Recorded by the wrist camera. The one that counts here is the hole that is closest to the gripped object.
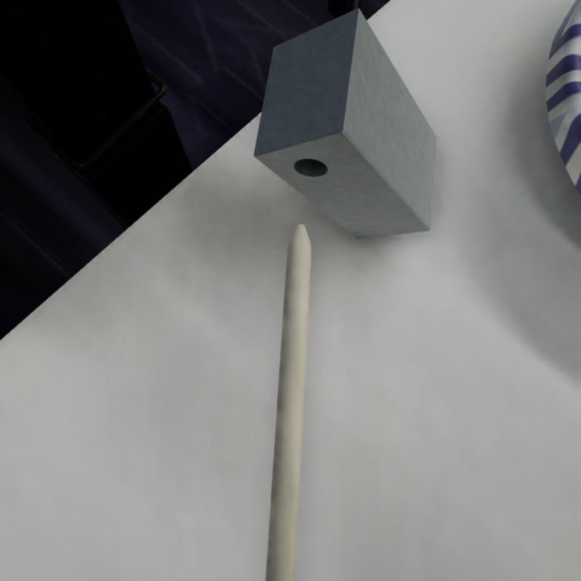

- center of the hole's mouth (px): (310, 168)
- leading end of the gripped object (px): (300, 225)
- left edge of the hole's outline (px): (293, 165)
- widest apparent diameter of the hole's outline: 34 px
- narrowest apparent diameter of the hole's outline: 18 px
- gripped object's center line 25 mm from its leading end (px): (294, 330)
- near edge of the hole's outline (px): (312, 159)
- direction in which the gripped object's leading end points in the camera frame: [0.06, -0.97, 0.24]
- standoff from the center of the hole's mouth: 16.4 mm
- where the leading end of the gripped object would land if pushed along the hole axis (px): (309, 164)
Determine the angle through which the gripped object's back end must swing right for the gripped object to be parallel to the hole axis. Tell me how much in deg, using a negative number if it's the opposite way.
-5
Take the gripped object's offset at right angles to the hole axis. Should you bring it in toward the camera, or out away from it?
Out away from it
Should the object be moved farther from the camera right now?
Yes
